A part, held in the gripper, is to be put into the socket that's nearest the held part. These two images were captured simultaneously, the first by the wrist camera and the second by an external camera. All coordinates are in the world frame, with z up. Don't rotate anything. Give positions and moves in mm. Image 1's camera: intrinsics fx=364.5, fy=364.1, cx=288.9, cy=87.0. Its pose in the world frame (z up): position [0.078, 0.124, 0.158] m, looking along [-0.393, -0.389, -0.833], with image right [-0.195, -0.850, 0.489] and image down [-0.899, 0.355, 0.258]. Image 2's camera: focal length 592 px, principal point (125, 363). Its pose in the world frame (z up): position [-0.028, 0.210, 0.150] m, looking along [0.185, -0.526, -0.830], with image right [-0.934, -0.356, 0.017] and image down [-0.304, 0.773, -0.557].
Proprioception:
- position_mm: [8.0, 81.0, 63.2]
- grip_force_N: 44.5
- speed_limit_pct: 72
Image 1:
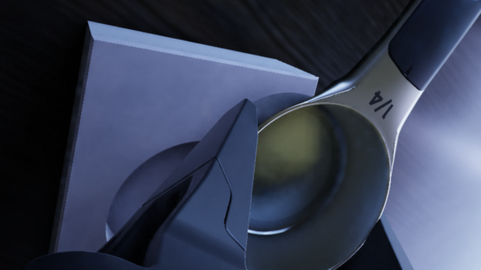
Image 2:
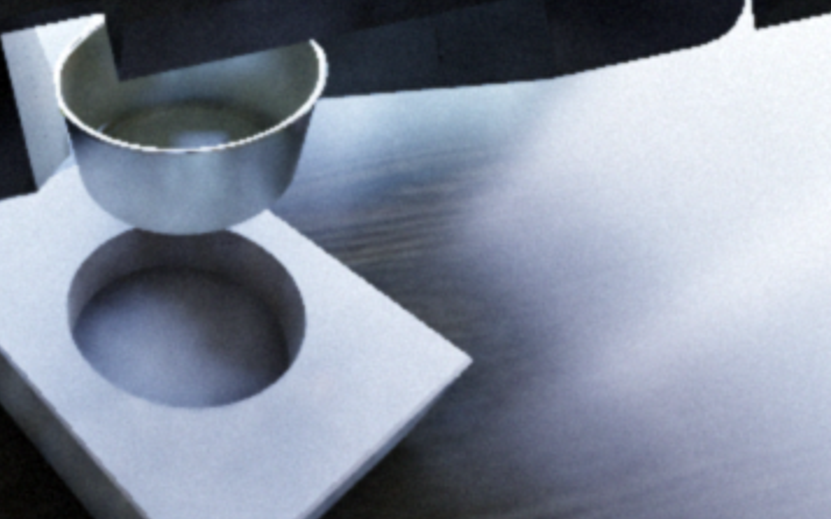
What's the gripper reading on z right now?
63.2

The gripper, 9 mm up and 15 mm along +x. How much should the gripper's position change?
[15.0, 0.0, 9.0]
